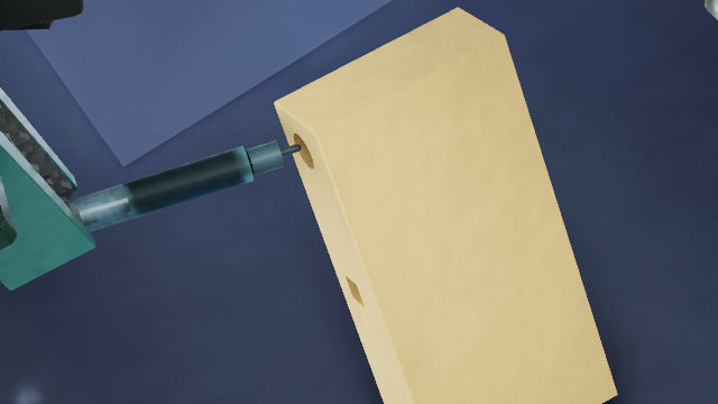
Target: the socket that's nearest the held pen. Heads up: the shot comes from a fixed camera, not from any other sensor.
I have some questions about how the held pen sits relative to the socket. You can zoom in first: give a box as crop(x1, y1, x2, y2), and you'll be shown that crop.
crop(160, 80, 340, 260)
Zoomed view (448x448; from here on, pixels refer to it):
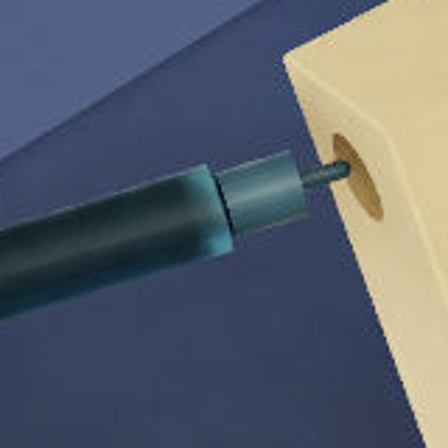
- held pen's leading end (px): (351, 166)
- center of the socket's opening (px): (357, 177)
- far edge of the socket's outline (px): (346, 183)
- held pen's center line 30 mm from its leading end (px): (65, 255)
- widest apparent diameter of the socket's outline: 100 px
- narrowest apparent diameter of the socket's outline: 25 px
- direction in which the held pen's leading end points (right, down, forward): [0.95, -0.30, 0.10]
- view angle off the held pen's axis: 85°
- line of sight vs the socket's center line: 76°
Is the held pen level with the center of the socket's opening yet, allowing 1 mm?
yes
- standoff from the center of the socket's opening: 0.4 mm
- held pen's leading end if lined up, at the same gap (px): (354, 179)
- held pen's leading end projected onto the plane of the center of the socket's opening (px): (354, 164)
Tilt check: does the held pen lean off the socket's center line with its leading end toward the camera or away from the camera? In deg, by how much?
toward, 9°
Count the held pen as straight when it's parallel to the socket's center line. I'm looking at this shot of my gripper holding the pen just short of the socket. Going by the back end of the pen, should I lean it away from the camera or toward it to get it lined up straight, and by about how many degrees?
Toward the camera, 9°
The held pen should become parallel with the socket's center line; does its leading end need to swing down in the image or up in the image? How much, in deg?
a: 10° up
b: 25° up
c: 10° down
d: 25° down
a
